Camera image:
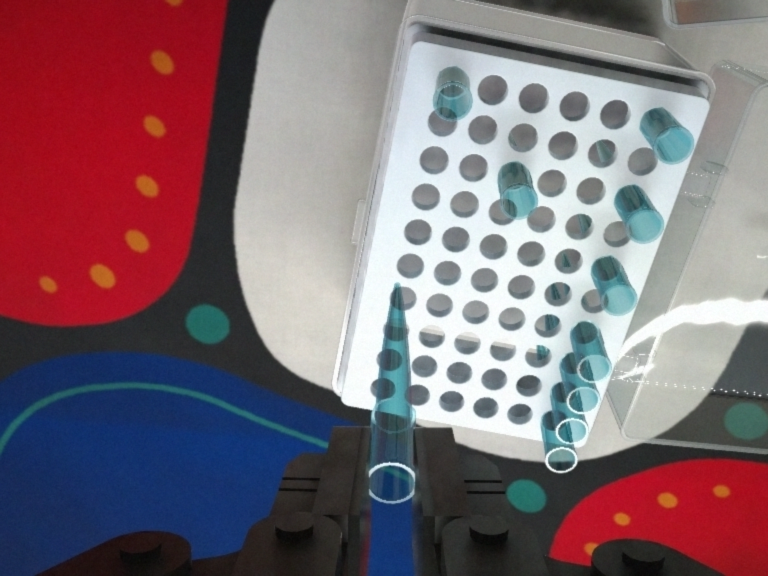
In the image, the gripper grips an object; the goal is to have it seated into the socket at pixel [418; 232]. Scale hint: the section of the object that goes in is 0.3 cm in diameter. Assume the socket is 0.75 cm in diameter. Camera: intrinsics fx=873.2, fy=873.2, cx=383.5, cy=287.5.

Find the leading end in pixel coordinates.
[397, 285]

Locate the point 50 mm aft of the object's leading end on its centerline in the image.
[393, 408]

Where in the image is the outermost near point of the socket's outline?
[418, 219]

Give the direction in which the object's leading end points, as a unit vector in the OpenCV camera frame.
[0.03, -0.47, 0.88]

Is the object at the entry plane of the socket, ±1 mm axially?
No

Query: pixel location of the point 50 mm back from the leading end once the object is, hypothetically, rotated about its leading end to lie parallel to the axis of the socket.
[387, 405]

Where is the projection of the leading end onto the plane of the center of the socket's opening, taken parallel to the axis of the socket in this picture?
[402, 230]

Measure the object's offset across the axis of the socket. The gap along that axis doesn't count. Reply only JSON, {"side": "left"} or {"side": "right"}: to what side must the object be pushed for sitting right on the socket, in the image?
{"side": "right"}

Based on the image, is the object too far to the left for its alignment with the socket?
Yes
